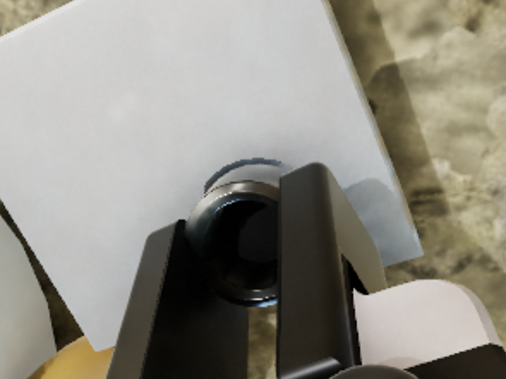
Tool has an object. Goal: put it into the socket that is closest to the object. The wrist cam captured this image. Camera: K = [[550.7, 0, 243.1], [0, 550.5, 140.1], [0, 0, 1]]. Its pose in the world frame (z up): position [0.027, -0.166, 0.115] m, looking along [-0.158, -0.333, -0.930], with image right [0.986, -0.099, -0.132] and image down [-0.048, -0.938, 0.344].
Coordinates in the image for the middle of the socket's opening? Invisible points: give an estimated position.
[260, 217]
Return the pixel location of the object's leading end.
[260, 220]
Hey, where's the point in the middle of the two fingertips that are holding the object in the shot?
[264, 241]
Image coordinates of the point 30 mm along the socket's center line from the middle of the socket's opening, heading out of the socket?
[236, 322]
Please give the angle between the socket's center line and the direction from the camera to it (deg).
29
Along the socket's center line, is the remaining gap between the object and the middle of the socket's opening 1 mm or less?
no
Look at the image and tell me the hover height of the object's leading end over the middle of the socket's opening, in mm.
9.1
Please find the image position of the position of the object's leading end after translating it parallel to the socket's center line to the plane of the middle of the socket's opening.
[265, 196]
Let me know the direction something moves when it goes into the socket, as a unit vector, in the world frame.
[0.00, 0.00, -1.00]
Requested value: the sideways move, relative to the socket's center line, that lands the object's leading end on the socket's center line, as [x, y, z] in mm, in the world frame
[-1.5, -4.1, 0.0]
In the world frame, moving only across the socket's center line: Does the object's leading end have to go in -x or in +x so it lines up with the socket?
-x
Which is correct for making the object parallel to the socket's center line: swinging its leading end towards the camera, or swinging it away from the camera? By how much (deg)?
8 deg towards
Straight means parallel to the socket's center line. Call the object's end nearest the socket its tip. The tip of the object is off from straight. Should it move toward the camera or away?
toward
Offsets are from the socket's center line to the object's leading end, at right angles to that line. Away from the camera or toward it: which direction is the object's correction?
Away from the camera.
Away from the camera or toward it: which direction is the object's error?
Toward the camera.
